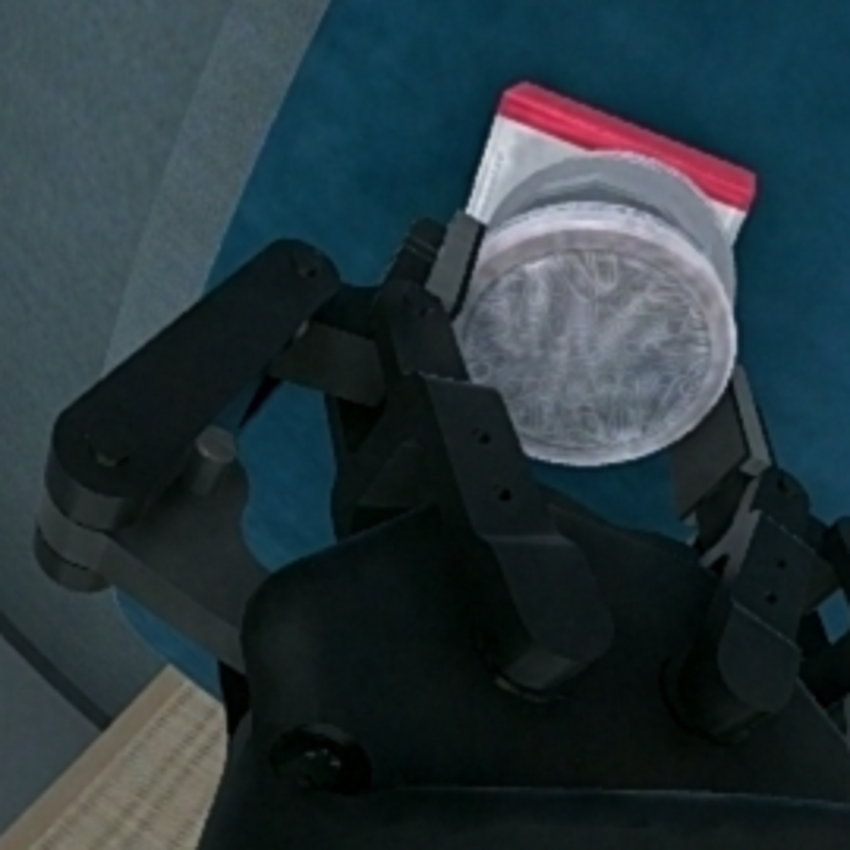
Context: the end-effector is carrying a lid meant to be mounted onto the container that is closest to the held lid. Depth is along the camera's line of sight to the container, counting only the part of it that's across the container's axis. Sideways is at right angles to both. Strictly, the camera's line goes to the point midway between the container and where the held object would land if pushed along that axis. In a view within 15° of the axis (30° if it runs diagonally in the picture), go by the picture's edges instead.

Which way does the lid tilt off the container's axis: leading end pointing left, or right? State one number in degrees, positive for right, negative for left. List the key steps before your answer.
Leading end at (586, 332)
10 mm back along its center line: (585, 359)
If it were straight, that would be at (574, 354)
The difference has a component of 12.2 px right
At about 4.87 px/mm, that's 12.2 / 4.87 = 2.5 mm
Its tail end leans asin(2.5 / 10) = 14° that way, so its leading end points left
=> -14

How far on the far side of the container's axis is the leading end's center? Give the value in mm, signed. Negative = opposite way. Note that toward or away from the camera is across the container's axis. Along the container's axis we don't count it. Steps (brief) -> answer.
Leading end at (586, 332), container at (594, 299)
Gap along the axis ≈ 9.3 mm
Pushed straight on, it lands at (595, 315)
Its miss has a component of 13.5 px away from the camera
Scale that way ≈ 3.88 px/mm
Offset = 13.5 / 3.88 = 3.5 mm
=> 3.5

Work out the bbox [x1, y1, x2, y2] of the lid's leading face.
[443, 202, 728, 439]

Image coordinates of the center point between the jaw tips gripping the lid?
(581, 326)
